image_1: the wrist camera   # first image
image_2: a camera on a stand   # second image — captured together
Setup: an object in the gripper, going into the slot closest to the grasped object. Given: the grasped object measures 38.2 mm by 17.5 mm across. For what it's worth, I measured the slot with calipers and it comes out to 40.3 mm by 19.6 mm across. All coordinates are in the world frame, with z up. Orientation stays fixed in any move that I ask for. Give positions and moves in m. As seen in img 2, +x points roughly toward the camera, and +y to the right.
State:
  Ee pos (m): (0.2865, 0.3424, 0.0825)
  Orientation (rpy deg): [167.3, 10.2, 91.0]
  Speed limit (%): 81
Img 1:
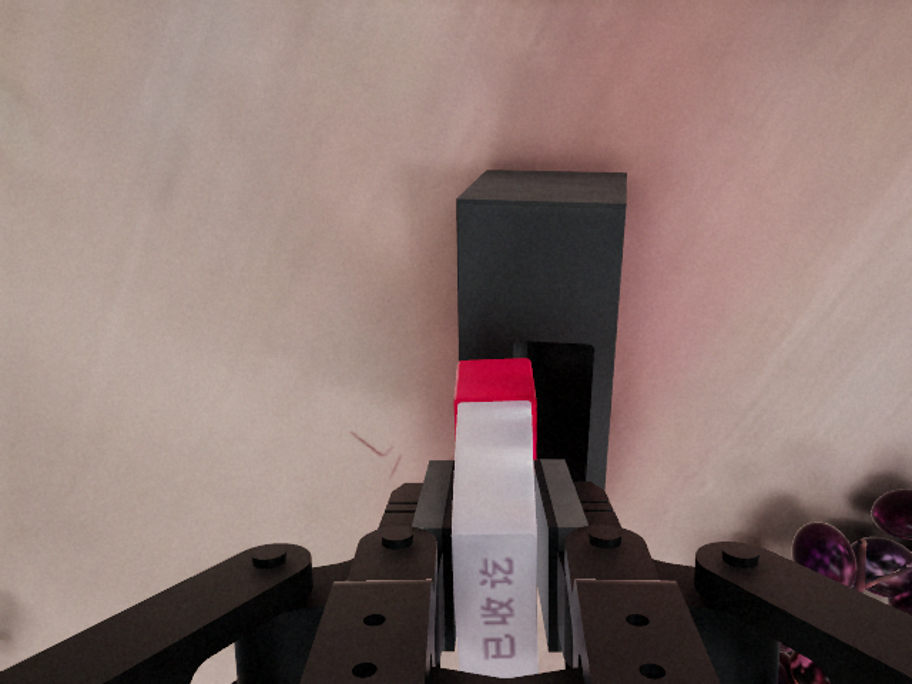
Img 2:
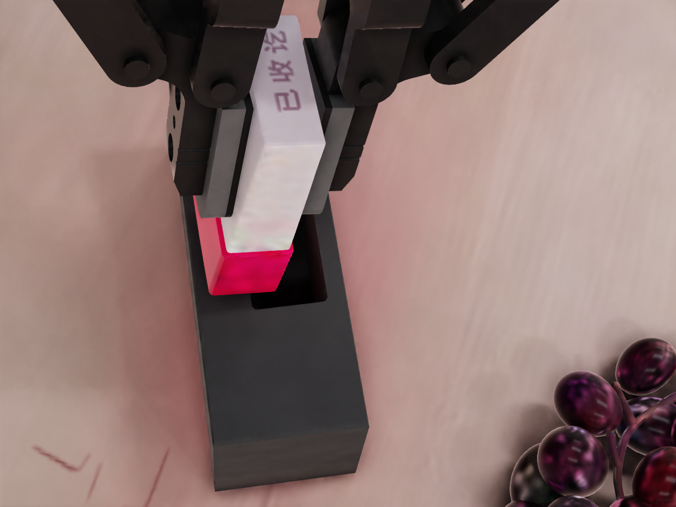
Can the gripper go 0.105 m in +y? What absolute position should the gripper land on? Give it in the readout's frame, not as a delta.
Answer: (0.2865, 0.4474, 0.0825)
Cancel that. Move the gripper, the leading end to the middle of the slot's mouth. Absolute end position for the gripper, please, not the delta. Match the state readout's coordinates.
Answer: (0.2860, 0.3551, 0.0737)
